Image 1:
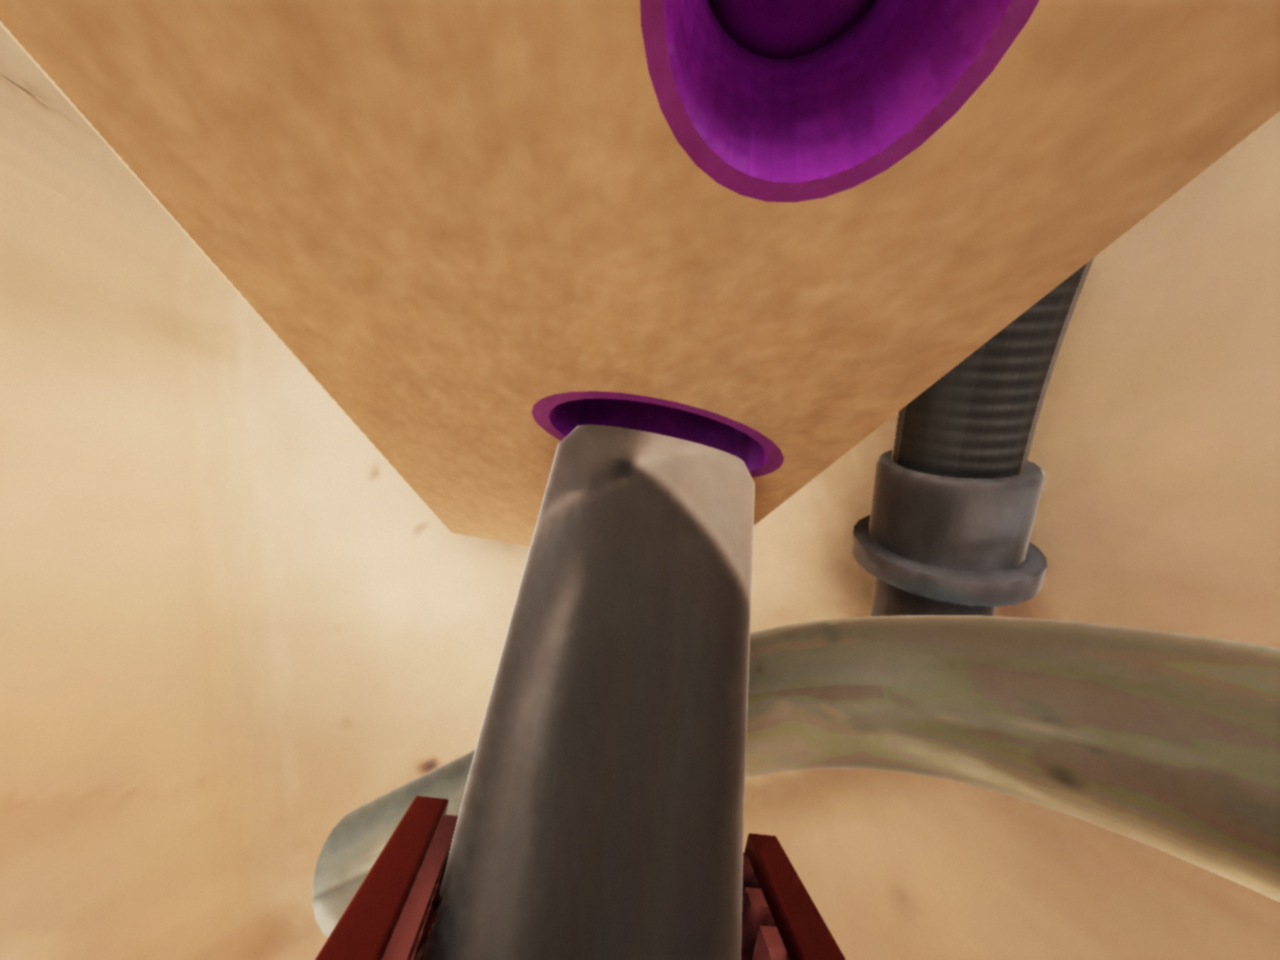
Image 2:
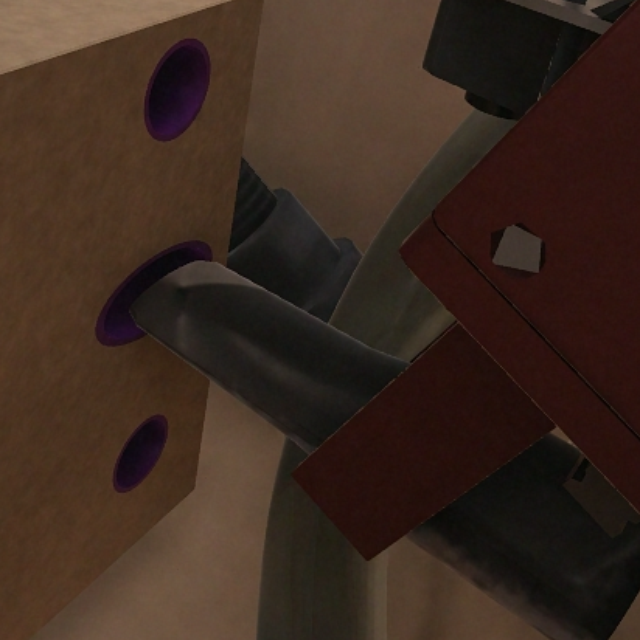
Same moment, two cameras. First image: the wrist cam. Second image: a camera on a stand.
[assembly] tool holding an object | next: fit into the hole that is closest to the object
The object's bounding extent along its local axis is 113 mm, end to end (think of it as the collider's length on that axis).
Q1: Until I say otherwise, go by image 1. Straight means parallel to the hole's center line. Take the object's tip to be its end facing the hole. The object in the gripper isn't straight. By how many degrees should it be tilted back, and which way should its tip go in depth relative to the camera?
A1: 7°, tip away from the camera
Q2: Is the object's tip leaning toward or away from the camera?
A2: It's leaning toward the camera.
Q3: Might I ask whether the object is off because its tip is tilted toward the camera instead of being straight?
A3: Yes
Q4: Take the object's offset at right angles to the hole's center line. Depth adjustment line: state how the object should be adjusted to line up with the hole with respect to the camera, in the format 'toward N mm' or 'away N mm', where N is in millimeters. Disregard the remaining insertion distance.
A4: away 3.0 mm
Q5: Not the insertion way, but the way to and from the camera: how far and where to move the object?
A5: 3.0 mm farther from the camera
